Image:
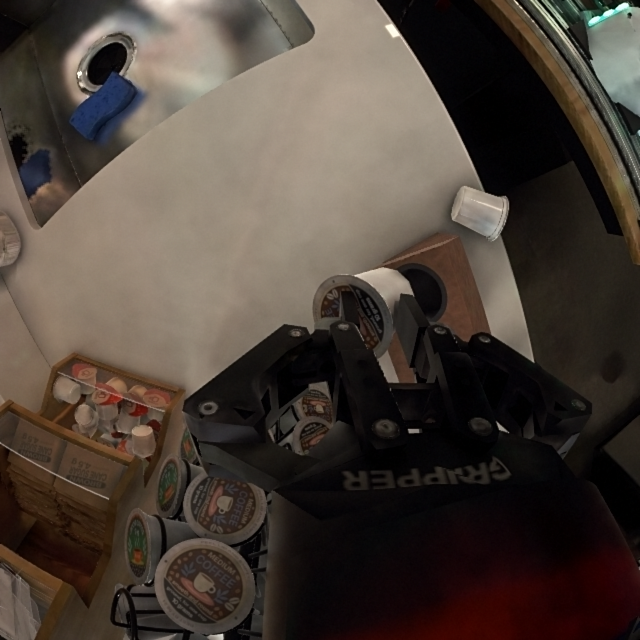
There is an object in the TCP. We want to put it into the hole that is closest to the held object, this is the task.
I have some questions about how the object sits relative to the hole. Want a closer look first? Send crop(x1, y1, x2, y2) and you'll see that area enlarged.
crop(340, 160, 500, 320)
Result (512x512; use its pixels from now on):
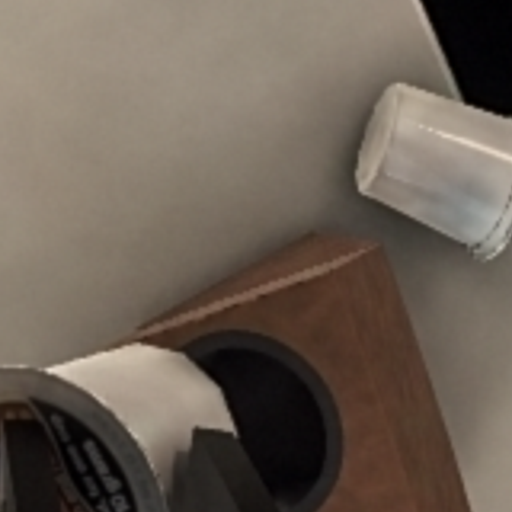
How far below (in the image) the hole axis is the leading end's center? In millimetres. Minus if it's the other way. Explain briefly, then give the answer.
Leading end at [153, 433], hole at [242, 434]
Gap along the axis ≈ 61.8 mm
Pushed straight in, it lands at [259, 362]
Its miss has a component of 74.9 px toward the top of the picture
Scale that way ≈ 3.77 px/mm
Offset = 74.9 / 3.77 = 19.9 mm
Final answer: -19.9
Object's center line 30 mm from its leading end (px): [78, 483]
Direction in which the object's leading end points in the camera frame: [0.60, -0.35, 0.72]
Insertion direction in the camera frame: [0.59, -0.35, 0.73]
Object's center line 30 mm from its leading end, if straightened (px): [80, 482]
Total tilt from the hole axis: 1°
